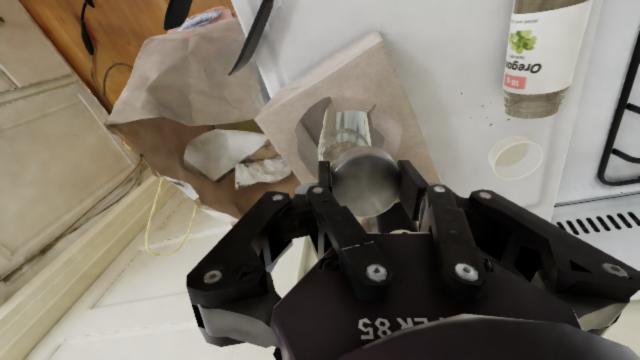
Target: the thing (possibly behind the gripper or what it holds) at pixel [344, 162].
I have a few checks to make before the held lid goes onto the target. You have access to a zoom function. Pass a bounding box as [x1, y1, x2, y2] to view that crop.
[280, 100, 440, 260]
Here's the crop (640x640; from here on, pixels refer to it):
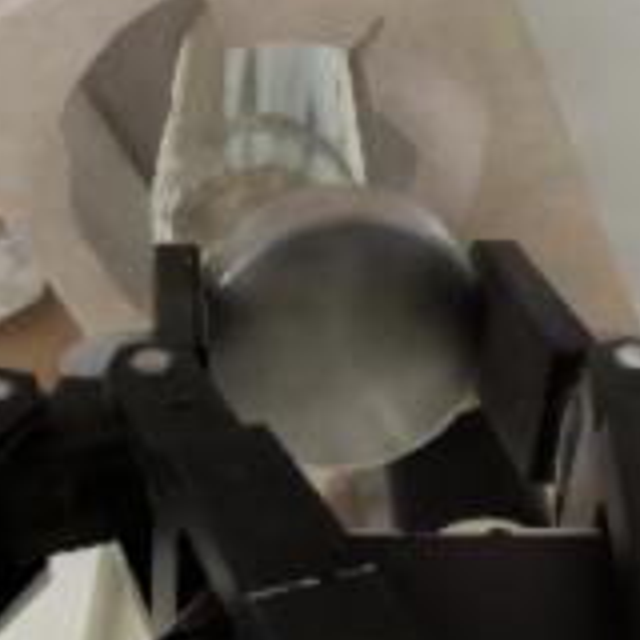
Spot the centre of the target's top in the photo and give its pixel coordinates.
[256, 248]
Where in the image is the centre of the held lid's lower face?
[330, 314]
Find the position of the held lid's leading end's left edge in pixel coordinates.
[192, 324]
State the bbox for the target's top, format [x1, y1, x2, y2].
[154, 154, 360, 331]
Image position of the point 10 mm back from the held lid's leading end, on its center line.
[341, 342]
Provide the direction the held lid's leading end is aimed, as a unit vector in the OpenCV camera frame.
[-0.02, -0.44, 0.90]
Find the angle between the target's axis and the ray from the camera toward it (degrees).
31
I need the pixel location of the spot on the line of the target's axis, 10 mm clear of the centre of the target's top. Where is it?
[256, 276]
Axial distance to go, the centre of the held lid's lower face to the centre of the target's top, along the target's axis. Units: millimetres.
30.5 mm
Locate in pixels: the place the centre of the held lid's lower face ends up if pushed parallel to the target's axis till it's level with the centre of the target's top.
[323, 220]
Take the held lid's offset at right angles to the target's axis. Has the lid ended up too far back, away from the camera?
No
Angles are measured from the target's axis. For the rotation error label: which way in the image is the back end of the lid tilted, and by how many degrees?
Right, 7°
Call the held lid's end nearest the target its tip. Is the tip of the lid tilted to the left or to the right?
The tip is tilted to the left.
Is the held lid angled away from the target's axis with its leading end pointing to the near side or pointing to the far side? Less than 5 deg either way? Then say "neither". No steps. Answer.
Far side
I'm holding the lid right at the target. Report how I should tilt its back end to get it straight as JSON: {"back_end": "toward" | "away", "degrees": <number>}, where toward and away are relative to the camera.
{"back_end": "away", "degrees": 8}
